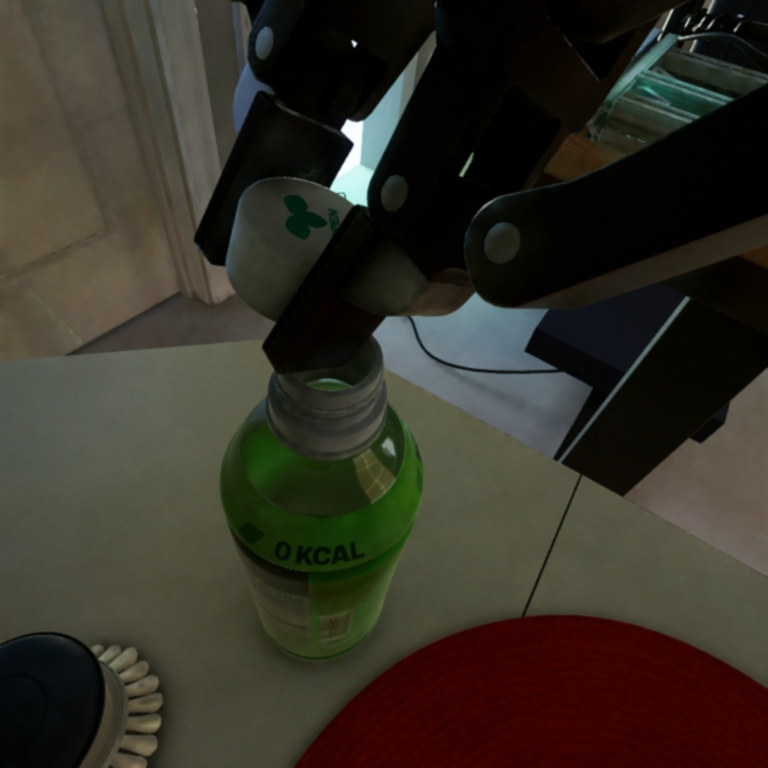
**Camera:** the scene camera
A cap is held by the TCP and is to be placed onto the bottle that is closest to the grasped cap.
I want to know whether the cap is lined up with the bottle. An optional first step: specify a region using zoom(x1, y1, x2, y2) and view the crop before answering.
zoom(140, 180, 410, 450)
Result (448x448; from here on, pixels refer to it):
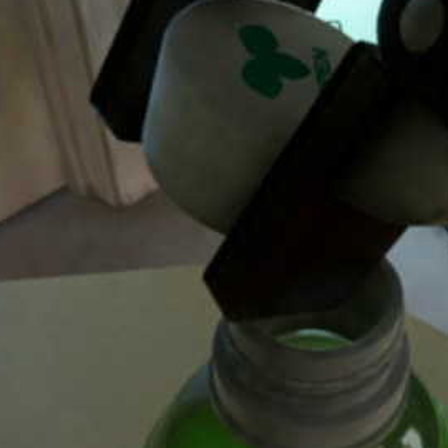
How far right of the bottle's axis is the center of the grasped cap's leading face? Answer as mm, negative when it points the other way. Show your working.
Leading end at [253, 169], bottle at [315, 289]
Gap along the axis ≈ 12.7 mm
Pushed straight on, it lands at [256, 235]
Its miss has a component of 58.5 px left
Scale that way ≈ 6.93 px/mm
Offset = 58.5 / 6.93 = 8.4 mm
=> -8.4
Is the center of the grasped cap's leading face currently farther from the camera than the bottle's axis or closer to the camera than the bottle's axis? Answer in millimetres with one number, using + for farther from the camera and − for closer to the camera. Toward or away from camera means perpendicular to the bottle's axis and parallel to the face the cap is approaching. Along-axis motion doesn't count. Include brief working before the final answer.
Leading end at [253, 169], bottle at [315, 289]
Gap along the axis ≈ 12.7 mm
Pushed straight on, it lands at [256, 235]
Its miss has a component of 53.6 px farther from the camera
Scale that way ≈ 4.99 px/mm
Offset = 53.6 / 4.99 = 10.7 mm
=> +10.7
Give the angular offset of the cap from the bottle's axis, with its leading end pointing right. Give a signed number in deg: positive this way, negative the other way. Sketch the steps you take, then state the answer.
Leading end at [253, 169]
10 mm back along its center line: [273, 112]
If it were straight, that would be at [250, 108]
The difference has a component of 23.1 px right
At about 7.95 px/mm, that's 23.1 / 7.95 = 2.9 mm
Its back end leans asin(2.9 / 10) = 17° that way, so its leading end points left
=> -17
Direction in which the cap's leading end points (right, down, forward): [-0.39, 0.58, 0.71]
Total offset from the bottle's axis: 13.7 mm
